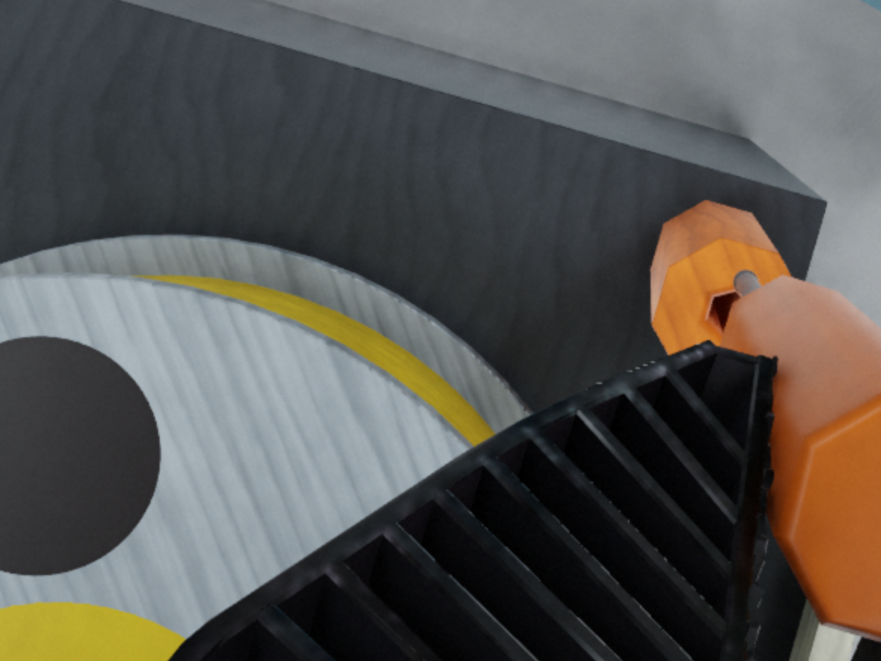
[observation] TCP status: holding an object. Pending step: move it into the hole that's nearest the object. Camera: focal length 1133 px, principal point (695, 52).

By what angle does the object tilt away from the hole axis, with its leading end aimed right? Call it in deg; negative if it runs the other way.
0
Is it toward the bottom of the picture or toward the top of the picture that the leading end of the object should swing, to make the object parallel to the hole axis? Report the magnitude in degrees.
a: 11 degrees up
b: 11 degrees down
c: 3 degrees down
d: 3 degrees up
d
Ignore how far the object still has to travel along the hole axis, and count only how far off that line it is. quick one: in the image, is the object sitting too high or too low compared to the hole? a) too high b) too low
a
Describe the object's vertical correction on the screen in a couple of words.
Move it down
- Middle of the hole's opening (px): (730, 315)
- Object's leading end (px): (744, 280)
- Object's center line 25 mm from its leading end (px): (764, 310)
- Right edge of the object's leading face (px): (756, 280)
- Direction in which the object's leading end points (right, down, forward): [-0.05, 0.06, 1.00]
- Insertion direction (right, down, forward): [-0.04, 0.00, 1.00]
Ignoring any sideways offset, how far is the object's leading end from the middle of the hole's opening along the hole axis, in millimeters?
Unclear when looking along the axis: about 1 to 19 mm. A side view would settle it.
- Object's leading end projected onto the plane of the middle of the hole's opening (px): (739, 269)
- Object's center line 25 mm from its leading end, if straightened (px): (762, 321)
